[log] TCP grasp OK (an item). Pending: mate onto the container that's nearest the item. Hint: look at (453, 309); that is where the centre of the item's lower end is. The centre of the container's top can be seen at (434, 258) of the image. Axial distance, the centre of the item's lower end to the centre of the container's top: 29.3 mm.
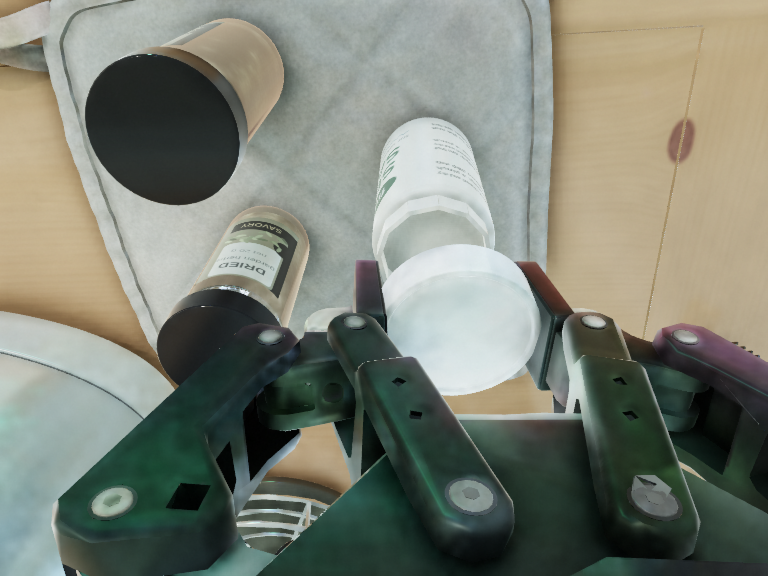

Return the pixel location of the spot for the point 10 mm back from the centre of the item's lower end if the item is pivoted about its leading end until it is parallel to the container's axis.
(456, 331)
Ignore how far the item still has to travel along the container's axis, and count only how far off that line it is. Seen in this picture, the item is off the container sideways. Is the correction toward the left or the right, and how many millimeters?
Toward the left, 3.6 mm
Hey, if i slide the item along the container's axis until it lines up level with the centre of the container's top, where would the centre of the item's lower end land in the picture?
(445, 257)
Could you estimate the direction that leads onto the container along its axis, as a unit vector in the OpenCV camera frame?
[0.02, -0.52, 0.85]
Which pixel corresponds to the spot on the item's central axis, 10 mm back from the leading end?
(458, 333)
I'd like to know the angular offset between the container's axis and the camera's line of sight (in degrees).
28.9°
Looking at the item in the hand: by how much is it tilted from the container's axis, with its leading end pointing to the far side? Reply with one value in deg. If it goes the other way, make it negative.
-4.9
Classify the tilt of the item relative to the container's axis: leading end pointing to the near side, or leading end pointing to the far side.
Near side
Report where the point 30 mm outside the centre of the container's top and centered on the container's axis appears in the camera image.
(440, 312)
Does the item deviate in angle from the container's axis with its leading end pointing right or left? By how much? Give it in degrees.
Left, 3.2°
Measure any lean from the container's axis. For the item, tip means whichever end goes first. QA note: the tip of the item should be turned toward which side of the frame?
Right
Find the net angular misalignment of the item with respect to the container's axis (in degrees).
5.8°
